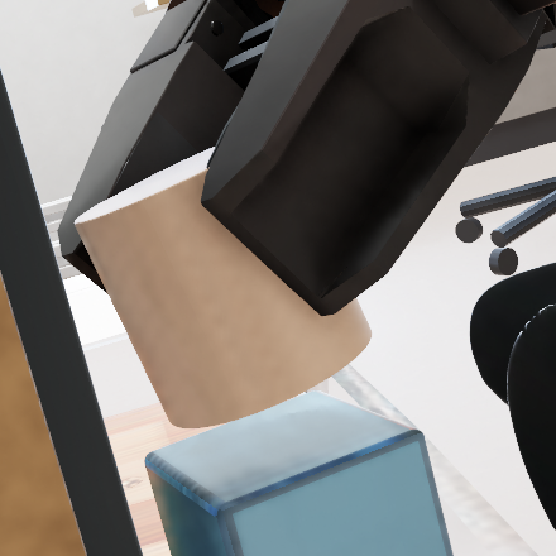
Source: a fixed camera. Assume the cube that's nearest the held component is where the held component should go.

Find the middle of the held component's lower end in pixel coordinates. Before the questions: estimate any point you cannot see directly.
(269, 375)

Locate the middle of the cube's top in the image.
(273, 441)

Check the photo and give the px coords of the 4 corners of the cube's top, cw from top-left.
(138, 453), (318, 385), (427, 427), (218, 509)

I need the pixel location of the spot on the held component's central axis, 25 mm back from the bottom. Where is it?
(189, 206)

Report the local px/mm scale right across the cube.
7.3

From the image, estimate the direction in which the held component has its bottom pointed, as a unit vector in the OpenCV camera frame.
[0.43, 0.89, 0.12]

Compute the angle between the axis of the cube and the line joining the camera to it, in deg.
71°

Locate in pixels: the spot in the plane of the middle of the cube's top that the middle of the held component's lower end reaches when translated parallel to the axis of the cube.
(288, 447)

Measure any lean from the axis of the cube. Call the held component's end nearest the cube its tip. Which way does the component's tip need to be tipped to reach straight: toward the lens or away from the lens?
Away from the lens, by 2°.

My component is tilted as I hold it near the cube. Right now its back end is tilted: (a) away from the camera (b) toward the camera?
a

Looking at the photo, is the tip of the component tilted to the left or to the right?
To the right.

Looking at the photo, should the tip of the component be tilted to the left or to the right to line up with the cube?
To the left.

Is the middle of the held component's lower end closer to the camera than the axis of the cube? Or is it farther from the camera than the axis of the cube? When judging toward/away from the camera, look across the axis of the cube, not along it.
Closer

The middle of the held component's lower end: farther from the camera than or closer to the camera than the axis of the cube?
Closer
